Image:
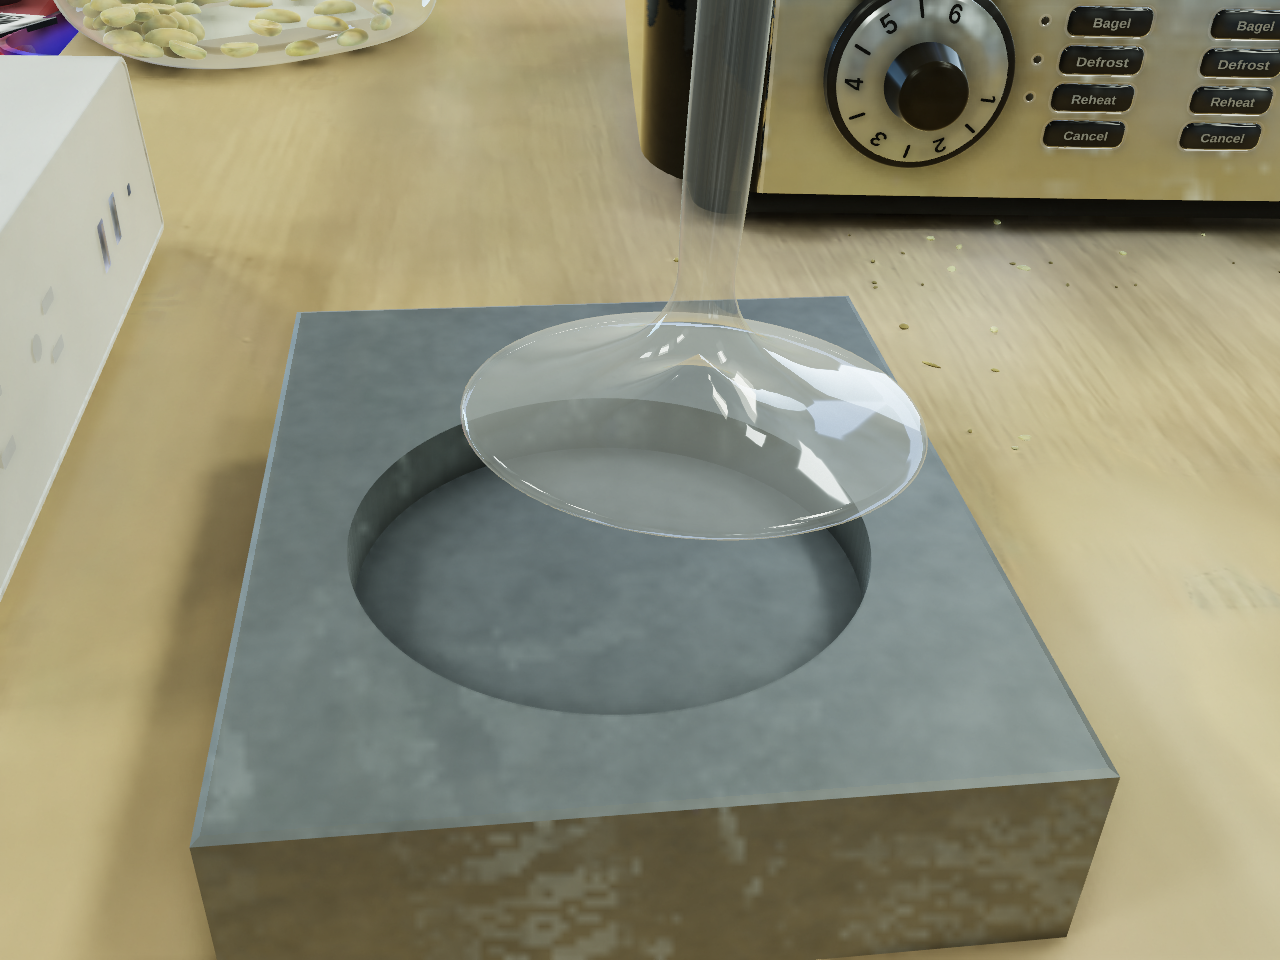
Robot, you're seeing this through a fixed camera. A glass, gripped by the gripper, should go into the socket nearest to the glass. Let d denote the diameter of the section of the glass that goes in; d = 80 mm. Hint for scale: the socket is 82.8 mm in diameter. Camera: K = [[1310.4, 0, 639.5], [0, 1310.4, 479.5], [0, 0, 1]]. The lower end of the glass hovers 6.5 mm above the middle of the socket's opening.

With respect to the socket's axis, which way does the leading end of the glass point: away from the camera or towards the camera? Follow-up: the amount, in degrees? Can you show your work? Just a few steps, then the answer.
If it were straight, the glass would be seen about 59° from end-on
It's seen about 62° from end-on
Its back end leans 62 - 59 = 3° away from the camera, so its leading end points towards the camera
=> towards, 3 deg
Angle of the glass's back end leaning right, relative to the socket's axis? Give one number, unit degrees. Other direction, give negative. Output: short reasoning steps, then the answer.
Leading end at (693, 415)
50 mm back along its center line: (719, 128)
If it were straight, that would be at (710, 134)
The difference has a component of 9.5 px right
At about 6.55 px/mm, that's 9.5 / 6.55 = 1.5 mm
Its back end leans asin(1.5 / 50) = 2° that way, so its leading end points left
=> 2
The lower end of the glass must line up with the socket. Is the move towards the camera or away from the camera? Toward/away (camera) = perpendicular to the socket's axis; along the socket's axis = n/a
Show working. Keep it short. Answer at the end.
Leading end at (693, 415), socket at (610, 530)
Gap along the axis ≈ 6.5 mm
Pushed straight in, it lands at (691, 447)
Its miss has a component of 86.5 px away from the camera
Scale that way ≈ 3.38 px/mm
Offset = 86.5 / 3.38 = 25.6 mm
=> towards
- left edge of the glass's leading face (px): (462, 400)
